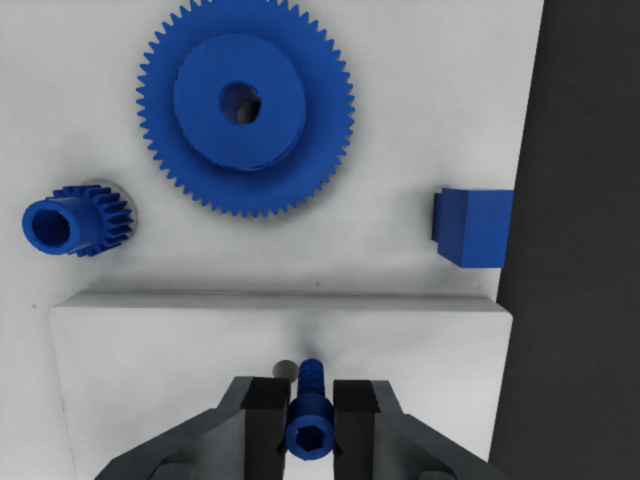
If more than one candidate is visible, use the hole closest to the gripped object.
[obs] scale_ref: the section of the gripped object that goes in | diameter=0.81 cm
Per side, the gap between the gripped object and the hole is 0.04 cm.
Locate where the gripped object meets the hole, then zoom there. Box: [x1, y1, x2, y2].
[240, 300, 380, 440]
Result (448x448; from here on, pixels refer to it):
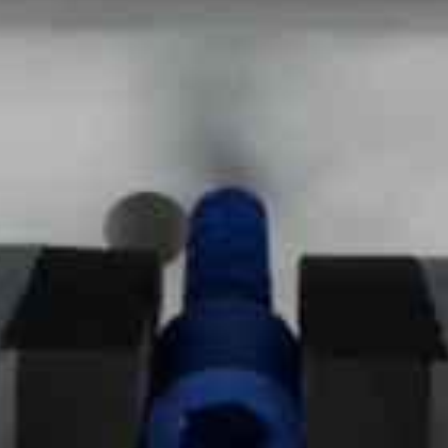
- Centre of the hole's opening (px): [147, 231]
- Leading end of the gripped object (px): [228, 220]
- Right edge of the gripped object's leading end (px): [268, 222]
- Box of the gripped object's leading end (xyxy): [188, 183, 267, 256]
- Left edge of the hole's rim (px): [103, 229]
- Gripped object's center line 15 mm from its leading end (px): [226, 320]
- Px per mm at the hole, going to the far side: 8.4
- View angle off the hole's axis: 36 deg
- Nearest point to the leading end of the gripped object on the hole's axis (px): [145, 246]
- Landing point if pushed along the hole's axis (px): [227, 205]
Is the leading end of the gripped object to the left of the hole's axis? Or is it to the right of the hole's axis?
Right
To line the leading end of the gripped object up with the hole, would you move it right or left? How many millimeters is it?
Left, 8.3 mm
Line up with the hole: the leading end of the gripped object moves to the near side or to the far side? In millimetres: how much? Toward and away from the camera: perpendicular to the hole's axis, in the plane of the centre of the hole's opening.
Far side, 3.4 mm
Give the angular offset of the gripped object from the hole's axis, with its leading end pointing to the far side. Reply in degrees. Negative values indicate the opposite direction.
3
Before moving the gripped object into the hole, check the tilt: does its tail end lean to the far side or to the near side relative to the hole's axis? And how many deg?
Near side, 3 deg
